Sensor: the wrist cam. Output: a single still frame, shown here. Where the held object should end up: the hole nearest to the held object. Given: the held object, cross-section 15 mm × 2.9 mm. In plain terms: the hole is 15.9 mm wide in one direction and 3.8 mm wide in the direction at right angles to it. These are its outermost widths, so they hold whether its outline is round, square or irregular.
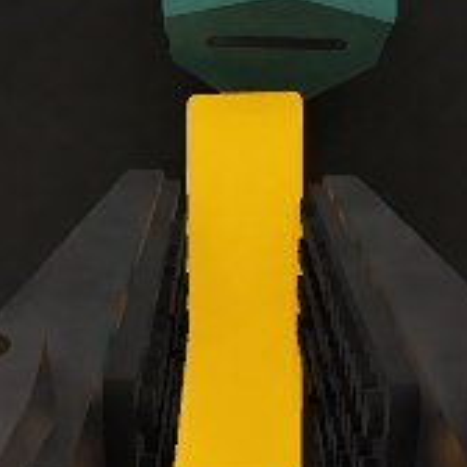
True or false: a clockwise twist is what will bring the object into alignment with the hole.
True
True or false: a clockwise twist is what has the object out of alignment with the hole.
False
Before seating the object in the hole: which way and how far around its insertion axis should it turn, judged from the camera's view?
clockwise 9°
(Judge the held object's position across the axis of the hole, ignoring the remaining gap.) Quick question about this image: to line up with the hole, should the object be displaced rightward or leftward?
It should be displaced rightward.
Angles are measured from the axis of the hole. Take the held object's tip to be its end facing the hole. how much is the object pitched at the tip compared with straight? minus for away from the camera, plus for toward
-8°
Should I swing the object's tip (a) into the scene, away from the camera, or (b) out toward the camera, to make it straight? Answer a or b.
b
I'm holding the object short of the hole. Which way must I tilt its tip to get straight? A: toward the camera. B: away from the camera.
A
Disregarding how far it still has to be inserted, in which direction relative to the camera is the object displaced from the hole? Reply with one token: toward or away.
away
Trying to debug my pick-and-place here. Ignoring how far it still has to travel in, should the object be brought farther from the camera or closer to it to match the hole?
Closer
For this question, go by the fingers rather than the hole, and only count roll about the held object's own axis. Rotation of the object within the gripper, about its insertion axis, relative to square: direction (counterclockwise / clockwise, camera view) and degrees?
counterclockwise, 9°
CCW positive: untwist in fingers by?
-9°
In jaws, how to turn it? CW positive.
+9°
